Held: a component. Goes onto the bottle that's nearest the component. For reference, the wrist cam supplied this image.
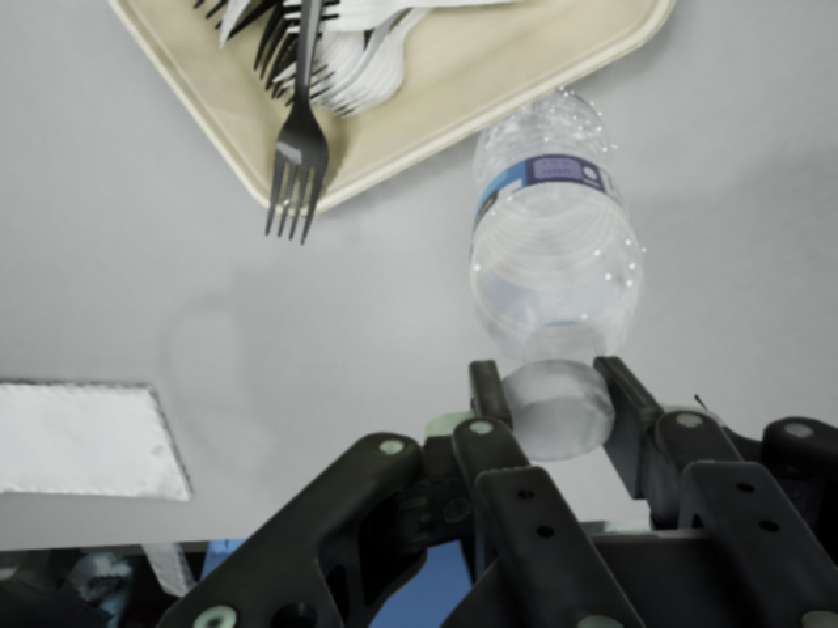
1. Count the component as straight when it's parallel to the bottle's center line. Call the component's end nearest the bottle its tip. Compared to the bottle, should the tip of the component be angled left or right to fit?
Right.
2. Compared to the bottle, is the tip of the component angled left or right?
Left.
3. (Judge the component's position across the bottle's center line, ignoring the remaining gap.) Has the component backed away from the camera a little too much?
No
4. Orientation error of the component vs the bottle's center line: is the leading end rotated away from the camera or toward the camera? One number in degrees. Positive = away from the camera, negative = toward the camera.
-12
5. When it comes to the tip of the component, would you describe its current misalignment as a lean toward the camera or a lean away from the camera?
Toward
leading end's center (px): (548, 393)
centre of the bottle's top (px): (565, 372)
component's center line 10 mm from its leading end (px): (555, 425)
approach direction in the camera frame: [0.12, -0.56, 0.82]
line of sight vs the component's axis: 54°
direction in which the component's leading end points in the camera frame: [-0.02, -0.71, 0.71]
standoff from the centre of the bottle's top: 16.9 mm
